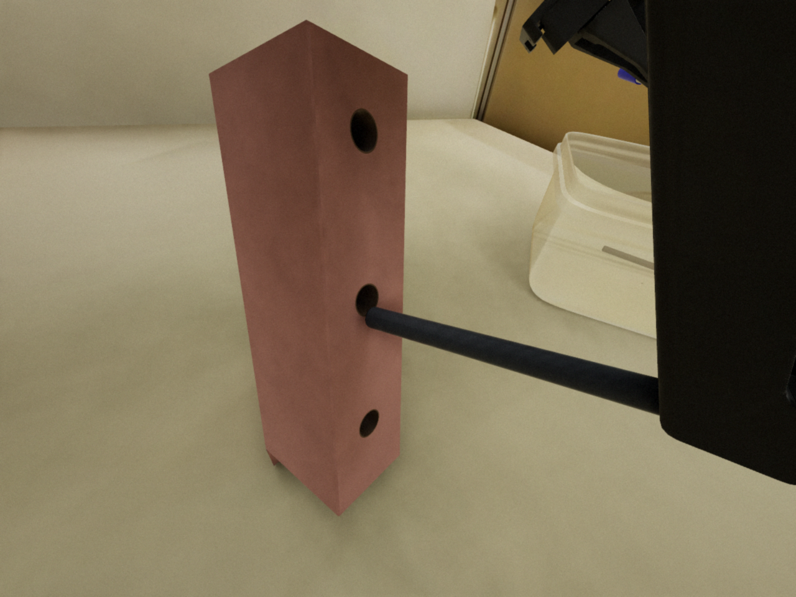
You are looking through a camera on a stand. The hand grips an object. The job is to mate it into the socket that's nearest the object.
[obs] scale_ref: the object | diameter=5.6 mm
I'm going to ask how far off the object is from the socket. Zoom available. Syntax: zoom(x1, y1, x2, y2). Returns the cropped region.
zoom(320, 230, 520, 430)
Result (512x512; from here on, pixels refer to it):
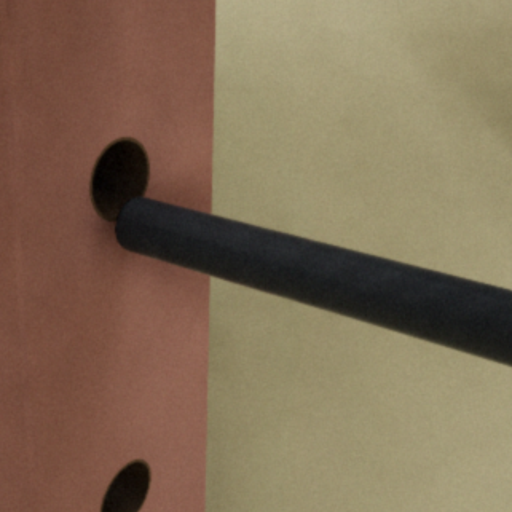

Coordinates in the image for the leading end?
[132, 222]

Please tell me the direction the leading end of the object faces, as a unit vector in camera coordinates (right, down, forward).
[-0.83, -0.18, 0.53]

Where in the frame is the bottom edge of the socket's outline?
[109, 217]

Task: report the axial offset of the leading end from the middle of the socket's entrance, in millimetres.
2 mm

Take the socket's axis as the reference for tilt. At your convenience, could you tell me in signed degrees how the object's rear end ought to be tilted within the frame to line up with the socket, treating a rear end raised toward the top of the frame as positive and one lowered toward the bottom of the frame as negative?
-2°

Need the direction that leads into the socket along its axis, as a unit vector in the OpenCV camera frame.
[-0.79, -0.20, 0.58]

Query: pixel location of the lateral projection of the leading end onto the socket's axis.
[138, 184]

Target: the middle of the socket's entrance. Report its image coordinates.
[121, 179]

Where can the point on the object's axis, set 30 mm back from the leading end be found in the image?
[427, 304]

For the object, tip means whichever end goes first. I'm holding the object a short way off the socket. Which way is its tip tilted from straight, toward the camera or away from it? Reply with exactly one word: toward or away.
toward

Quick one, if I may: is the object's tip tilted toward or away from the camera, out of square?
Toward

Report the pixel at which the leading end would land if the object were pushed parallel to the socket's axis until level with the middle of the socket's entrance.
[114, 217]
